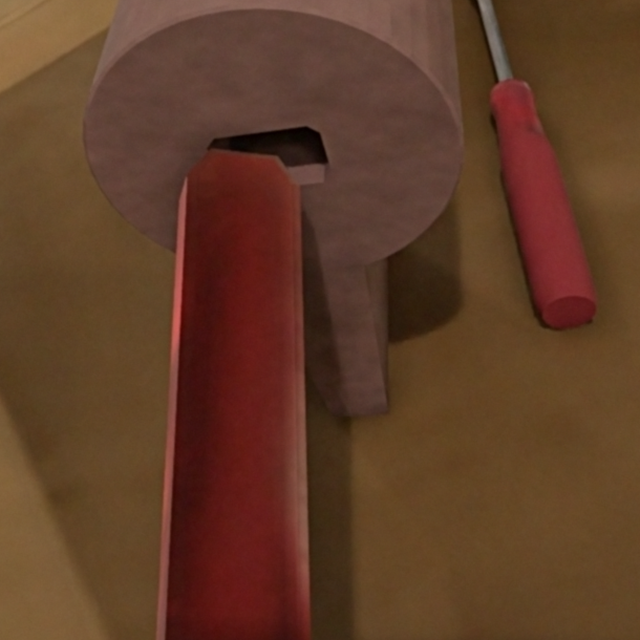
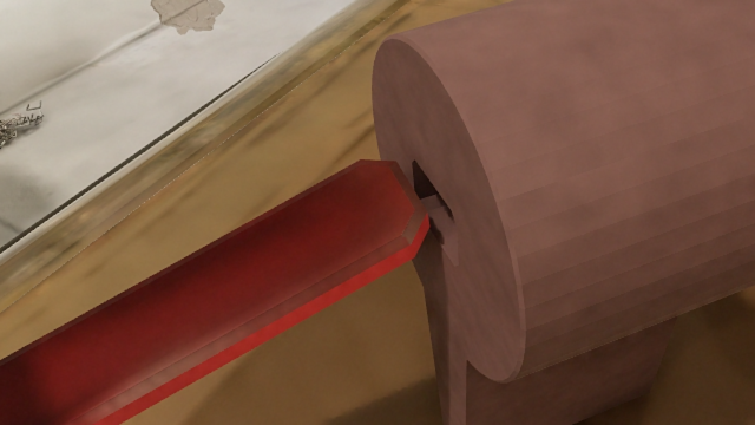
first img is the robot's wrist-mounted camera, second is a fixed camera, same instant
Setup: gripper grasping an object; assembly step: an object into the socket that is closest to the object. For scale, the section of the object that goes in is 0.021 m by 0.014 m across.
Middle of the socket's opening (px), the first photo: x=269, y=160
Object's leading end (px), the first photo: x=239, y=166
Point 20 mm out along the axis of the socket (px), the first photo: x=260, y=241
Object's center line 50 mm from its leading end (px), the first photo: x=232, y=431
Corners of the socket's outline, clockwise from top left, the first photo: x=203, y=140, x=317, y=124, x=334, y=180, x=225, y=193
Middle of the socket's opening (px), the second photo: x=434, y=212
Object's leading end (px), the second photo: x=413, y=194
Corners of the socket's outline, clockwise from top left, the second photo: x=411, y=154, x=456, y=217, x=459, y=273, x=416, y=208
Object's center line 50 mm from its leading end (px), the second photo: x=196, y=313
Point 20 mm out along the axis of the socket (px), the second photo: x=340, y=244
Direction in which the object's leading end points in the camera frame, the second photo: [0.88, -0.48, 0.04]
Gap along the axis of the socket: 2.2 mm
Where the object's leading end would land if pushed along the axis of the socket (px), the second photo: x=423, y=191
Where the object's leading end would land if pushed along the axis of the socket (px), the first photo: x=240, y=157
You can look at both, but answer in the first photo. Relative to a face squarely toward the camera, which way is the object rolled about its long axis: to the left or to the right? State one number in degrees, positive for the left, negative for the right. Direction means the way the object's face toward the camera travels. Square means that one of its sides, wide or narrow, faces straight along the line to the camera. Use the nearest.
-10
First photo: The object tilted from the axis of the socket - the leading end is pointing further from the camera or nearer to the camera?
Nearer
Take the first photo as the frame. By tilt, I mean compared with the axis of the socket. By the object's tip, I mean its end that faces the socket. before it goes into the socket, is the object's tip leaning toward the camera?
yes
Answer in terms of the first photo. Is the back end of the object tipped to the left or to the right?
right
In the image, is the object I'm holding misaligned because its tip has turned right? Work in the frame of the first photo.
No
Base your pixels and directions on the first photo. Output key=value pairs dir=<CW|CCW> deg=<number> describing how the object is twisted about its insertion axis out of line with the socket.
dir=CW deg=27
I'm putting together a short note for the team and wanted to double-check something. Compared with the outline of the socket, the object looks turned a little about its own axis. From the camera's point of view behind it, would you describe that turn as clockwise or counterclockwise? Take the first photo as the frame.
Clockwise
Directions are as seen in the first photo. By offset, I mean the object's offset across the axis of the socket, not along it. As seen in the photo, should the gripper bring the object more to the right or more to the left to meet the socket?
It should bring it more to the right.
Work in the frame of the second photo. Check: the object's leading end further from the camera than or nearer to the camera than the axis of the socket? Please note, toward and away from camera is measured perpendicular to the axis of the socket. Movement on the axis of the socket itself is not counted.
Further
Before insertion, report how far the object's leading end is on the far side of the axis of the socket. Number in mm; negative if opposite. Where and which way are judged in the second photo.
+2.7
